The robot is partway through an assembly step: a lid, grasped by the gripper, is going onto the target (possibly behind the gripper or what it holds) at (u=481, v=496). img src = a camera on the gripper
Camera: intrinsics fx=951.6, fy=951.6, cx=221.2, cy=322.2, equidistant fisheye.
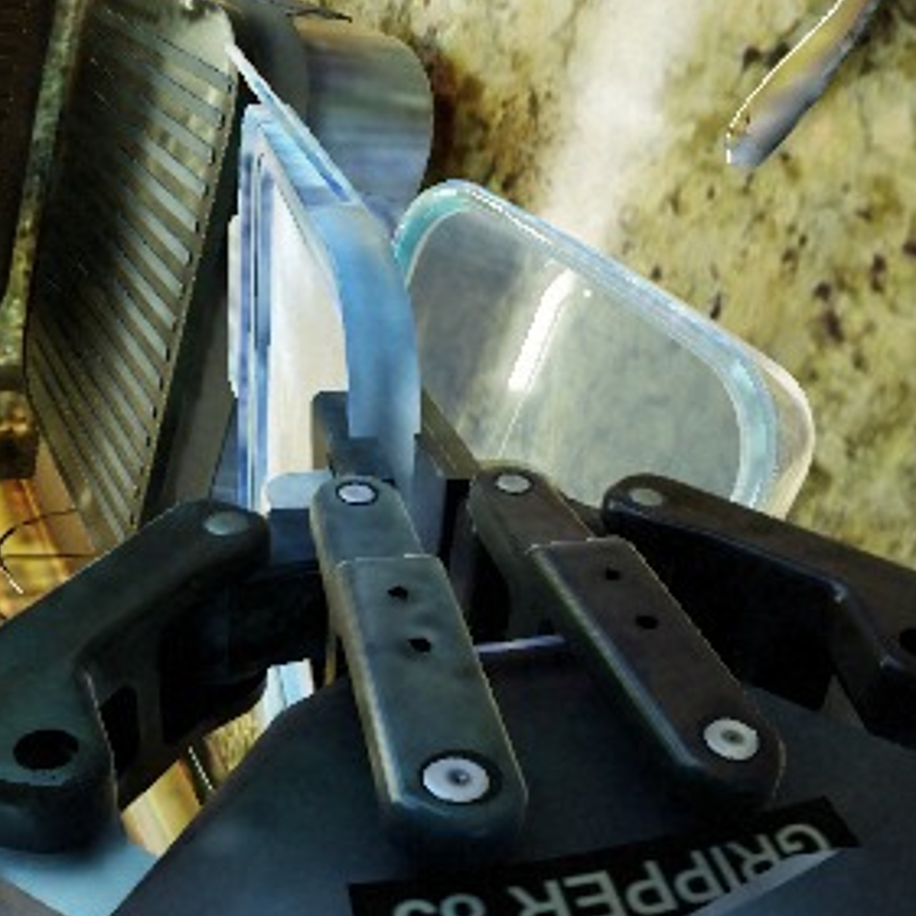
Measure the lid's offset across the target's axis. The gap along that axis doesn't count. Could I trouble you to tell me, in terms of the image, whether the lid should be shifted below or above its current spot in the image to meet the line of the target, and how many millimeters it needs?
Below, 12 mm
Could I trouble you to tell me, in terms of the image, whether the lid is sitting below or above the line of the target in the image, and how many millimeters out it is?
Above, 12 mm
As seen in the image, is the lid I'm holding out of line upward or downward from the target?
upward
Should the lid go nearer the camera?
No
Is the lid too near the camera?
Yes
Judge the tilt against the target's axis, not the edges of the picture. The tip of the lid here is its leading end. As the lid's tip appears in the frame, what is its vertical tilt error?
Tip tilted down
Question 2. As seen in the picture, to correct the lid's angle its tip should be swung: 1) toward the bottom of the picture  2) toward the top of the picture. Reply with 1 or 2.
2
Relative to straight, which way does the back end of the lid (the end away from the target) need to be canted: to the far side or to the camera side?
Camera side
